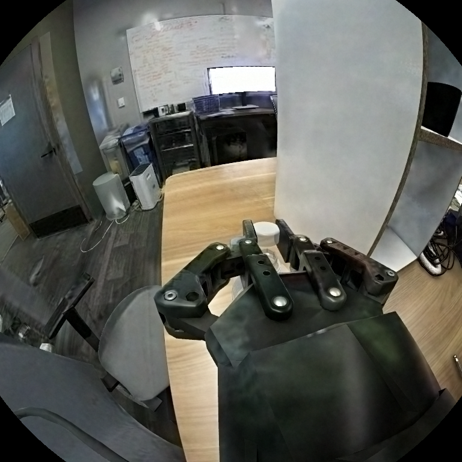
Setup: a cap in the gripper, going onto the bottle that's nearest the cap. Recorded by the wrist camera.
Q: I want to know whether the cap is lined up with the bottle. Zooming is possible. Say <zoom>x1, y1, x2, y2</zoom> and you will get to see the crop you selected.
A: <zoom>210, 190, 310, 290</zoom>
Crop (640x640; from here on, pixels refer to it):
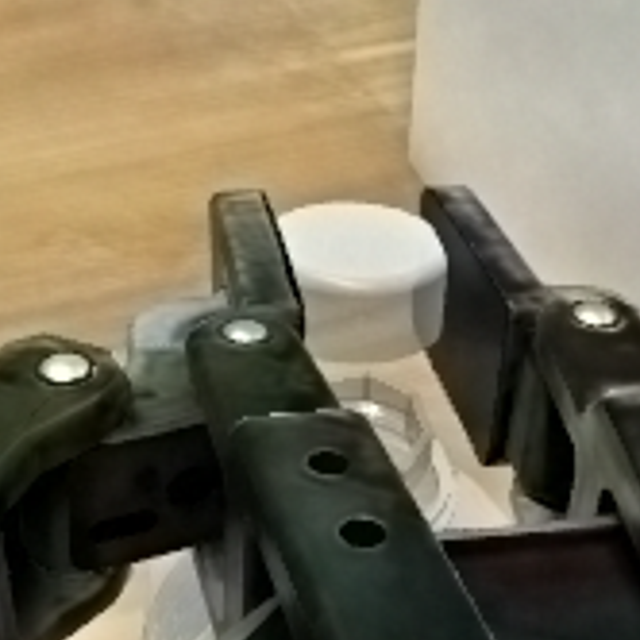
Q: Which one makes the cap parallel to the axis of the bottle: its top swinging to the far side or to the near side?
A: Near side
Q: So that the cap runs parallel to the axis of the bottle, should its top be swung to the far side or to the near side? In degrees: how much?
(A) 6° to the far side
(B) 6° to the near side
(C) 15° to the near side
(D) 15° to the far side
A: C
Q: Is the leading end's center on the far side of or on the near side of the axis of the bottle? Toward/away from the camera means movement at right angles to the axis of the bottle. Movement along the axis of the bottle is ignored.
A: Far side
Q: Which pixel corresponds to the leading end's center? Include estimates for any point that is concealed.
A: (350, 314)
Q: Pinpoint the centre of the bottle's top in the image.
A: (358, 423)
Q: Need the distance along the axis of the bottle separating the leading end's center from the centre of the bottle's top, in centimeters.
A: 0.9 cm
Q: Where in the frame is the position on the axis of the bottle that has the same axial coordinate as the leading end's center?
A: (362, 377)
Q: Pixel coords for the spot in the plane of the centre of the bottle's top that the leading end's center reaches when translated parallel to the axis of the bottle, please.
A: (347, 360)
